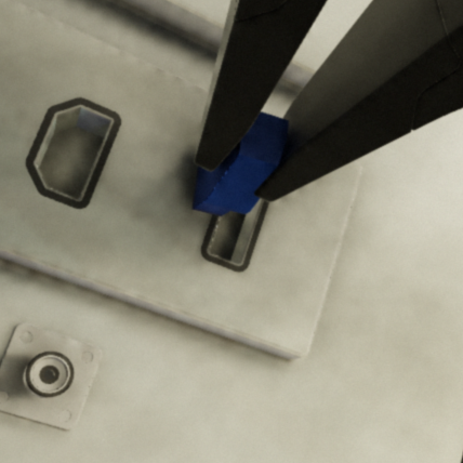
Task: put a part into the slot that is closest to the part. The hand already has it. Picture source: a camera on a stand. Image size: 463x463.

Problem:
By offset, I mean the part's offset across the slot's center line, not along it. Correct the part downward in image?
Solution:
Yes
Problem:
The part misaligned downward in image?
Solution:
No
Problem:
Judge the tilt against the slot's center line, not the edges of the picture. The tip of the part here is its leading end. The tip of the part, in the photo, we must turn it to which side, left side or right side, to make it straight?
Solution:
right
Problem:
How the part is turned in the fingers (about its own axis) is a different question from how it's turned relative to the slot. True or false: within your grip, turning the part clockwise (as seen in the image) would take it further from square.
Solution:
False
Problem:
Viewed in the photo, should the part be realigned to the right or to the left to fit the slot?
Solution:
Right
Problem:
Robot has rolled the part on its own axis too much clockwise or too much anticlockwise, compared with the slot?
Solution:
anticlockwise
